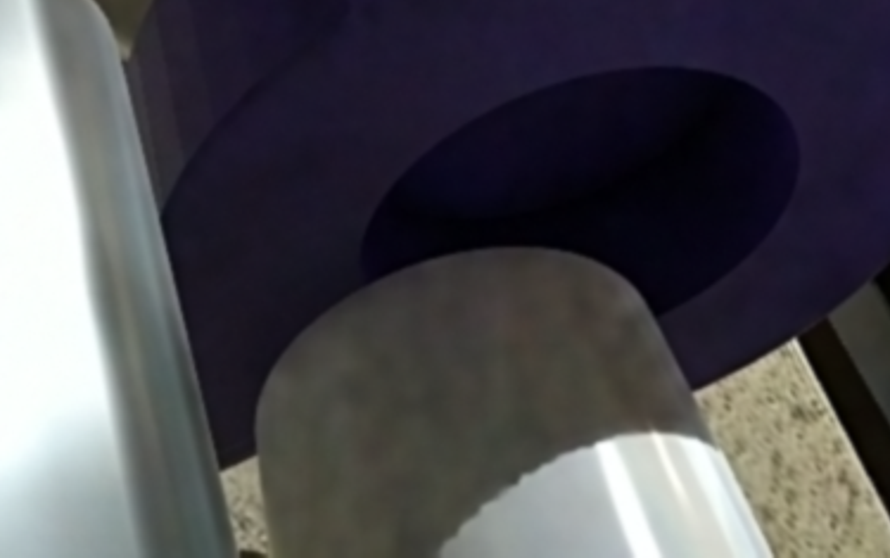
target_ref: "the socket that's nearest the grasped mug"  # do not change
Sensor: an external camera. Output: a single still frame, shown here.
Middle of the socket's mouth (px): [585, 221]
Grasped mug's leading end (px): [454, 369]
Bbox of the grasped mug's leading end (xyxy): [259, 240, 638, 485]
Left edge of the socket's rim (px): [365, 293]
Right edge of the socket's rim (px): [799, 150]
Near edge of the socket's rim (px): [551, 84]
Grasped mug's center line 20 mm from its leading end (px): [483, 464]
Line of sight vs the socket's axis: 56 degrees
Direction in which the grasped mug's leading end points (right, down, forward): [-0.31, -0.67, 0.68]
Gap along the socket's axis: 9 mm
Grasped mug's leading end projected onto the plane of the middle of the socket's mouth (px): [442, 328]
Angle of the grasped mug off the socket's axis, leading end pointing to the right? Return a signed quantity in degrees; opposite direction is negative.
-1
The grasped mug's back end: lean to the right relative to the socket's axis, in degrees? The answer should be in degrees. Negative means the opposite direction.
1
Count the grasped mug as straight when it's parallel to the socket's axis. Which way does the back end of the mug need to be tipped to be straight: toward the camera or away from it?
The back end needs to be tipped away from the camera.
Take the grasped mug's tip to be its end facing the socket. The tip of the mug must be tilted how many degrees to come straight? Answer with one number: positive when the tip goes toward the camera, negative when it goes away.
+3°
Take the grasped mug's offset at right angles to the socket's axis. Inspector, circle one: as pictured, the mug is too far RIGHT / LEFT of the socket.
Left
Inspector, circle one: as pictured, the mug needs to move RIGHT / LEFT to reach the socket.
Right
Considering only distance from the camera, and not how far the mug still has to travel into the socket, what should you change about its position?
Move it closer to the camera
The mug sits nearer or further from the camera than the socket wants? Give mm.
Further, 18 mm.
